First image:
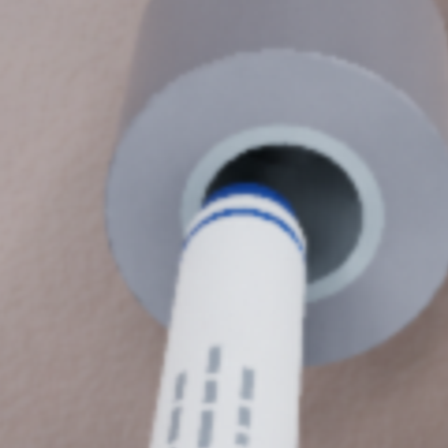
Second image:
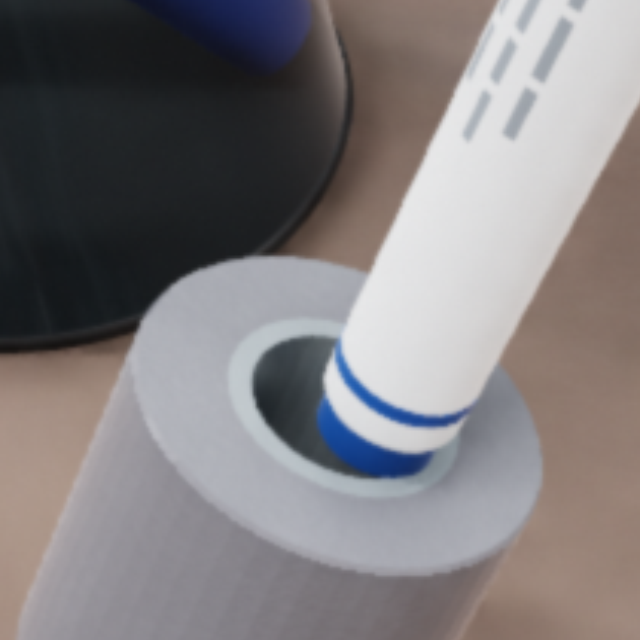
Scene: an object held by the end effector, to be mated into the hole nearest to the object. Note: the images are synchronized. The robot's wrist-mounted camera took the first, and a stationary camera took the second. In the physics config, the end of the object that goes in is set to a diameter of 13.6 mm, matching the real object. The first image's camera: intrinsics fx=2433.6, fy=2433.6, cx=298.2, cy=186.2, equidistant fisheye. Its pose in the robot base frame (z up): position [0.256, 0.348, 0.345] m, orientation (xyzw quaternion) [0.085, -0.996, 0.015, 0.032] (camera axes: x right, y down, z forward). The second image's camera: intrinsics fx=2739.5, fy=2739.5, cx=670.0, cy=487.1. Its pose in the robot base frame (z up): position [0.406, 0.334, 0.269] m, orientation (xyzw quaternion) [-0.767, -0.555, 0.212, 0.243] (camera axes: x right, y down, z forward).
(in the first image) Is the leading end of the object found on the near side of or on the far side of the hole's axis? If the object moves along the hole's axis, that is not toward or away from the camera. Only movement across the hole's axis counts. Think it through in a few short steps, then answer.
The first image: leading end at (247, 227), hole at (282, 216)
The second image: leading end at (374, 434), hole at (345, 405)
Let g be the gap along the axis, d the offset away from the first image's camera, and s the offset to the right in the first image
s ≈ -3.8 mm
In the first image it looks 1.4 mm out along the axis: 0.46 g + 0.89 d + 0.01 s = 1.4
In the second image it looks -1.2 mm out along the axis: 0.76 g + 0.4 d + 0.52 s = -1.2
Solving: g = 0.2 mm, d = 1.5 mm
Answer: Far side

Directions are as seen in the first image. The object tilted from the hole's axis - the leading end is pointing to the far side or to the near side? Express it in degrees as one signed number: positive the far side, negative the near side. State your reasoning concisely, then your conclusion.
If it were straight, the object would be seen about 28° from end-on
It's seen about 28° from end-on
Its tail end leans 28 - 28 = 0°
Answer: 0

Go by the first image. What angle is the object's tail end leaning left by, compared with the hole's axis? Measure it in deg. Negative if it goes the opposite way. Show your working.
Leading end at (247, 227)
30 mm back along its center line: (232, 364)
If it were straight, that would be at (234, 366)
The difference has a component of 2.1 px left
At about 9.93 px/mm, that's 2.1 / 9.93 = 0.2 mm
Its tail end leans asin(0.2 / 30) = 0° that way
Answer: 0
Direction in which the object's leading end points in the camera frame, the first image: [0.03, -0.45, 0.89]
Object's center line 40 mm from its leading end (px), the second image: (537, 113)
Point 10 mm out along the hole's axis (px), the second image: (382, 330)
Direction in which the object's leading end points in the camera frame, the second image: [-0.41, 0.65, 0.64]
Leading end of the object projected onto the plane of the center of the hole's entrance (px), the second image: (373, 436)
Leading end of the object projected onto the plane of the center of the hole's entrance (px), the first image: (247, 226)
